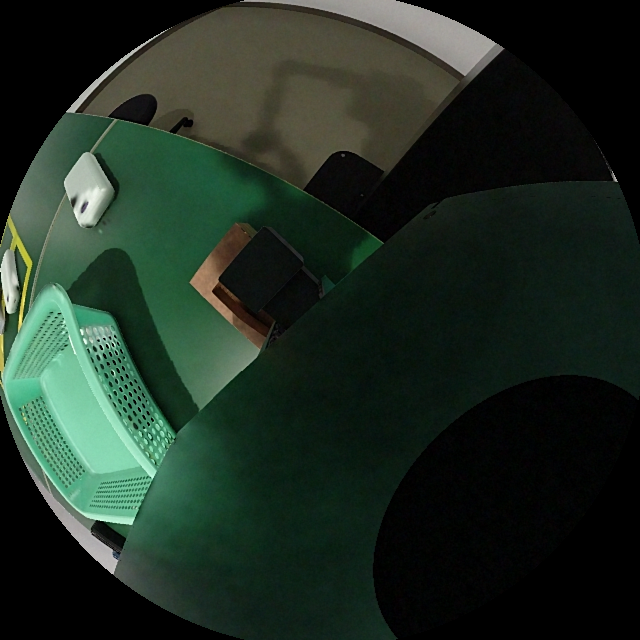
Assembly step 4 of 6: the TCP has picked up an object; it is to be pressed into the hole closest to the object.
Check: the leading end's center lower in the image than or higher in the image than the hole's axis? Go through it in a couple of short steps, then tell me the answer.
Leading end at (278, 276), hole at (255, 298)
Gap along the axis ≈ 5.3 mm
Pushed straight in, it lands at (280, 275)
Its miss has a component of 22.5 px up in the image
Scale that way ≈ 1.23 px/mm
Offset = 22.5 / 1.23 = 18.3 mm
Final answer: higher
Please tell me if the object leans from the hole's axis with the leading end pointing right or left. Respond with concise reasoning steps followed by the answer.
Leading end at (278, 276)
30 mm back along its center line: (274, 286)
If it were straight, that would be at (270, 285)
The difference has a component of 4.2 px right
At about 1.56 px/mm, that's 4.2 / 1.56 = 2.7 mm
Its rear end leans asin(2.7 / 30) = 5° that way, so its leading end points left
Final answer: left
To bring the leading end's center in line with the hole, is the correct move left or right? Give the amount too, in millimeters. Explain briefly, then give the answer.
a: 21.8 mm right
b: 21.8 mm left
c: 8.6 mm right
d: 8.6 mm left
Leading end at (278, 276), hole at (255, 298)
Gap along the axis ≈ 5.3 mm
Pushed straight in, it lands at (280, 275)
Its miss has a component of 26.6 px right
Scale that way ≈ 1.22 px/mm
Offset = 26.6 / 1.22 = 21.8 mm
Final answer: b
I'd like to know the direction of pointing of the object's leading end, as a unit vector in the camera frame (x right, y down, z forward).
[-0.08, -0.39, 0.92]
